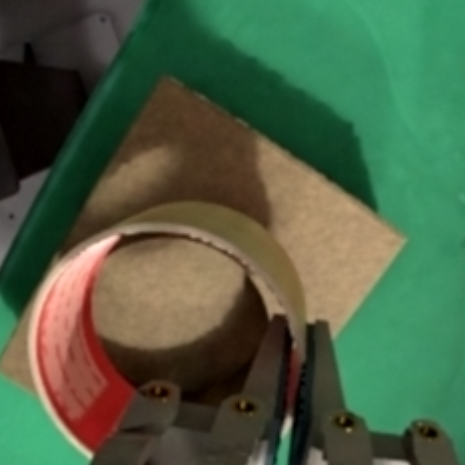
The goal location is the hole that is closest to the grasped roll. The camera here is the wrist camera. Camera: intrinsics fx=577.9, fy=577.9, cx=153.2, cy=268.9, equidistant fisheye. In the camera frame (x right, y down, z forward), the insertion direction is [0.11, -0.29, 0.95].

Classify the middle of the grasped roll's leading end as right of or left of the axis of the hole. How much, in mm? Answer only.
7.3 mm right
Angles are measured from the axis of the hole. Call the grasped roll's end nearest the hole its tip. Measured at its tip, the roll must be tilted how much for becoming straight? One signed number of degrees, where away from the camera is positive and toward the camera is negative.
-3°
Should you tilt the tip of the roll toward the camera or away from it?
toward
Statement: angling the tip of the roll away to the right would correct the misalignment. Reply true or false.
false
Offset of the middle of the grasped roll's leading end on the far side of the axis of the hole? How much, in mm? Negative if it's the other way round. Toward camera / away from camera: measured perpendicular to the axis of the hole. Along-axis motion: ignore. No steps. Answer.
-21.4
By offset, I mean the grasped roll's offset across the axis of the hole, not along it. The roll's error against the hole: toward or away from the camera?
Toward
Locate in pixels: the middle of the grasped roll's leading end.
(192,315)
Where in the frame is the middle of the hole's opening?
(168,337)
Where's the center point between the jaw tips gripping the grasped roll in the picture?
(295,350)
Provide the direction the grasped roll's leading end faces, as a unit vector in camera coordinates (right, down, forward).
[0.25, -0.22, 0.94]
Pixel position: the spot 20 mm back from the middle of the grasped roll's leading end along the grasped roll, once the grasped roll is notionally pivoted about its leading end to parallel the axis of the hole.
(189,337)
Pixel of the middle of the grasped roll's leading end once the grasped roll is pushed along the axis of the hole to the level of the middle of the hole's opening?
(195,292)
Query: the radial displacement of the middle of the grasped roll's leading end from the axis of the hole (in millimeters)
22.7
